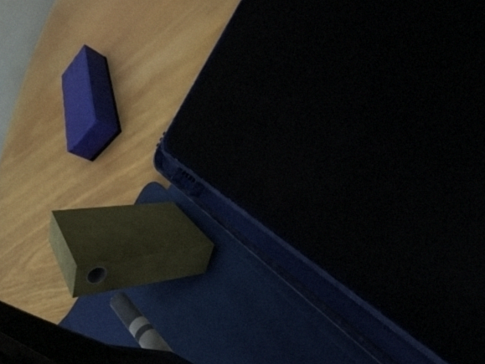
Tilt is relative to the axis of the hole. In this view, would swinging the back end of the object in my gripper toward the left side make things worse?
No

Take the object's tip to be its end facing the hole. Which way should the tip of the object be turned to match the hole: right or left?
Right

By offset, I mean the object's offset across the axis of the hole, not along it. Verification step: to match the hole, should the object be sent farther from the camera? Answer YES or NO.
NO

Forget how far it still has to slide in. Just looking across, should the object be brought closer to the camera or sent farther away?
closer

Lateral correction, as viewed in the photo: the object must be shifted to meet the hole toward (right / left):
Left

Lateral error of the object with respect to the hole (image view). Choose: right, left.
Right
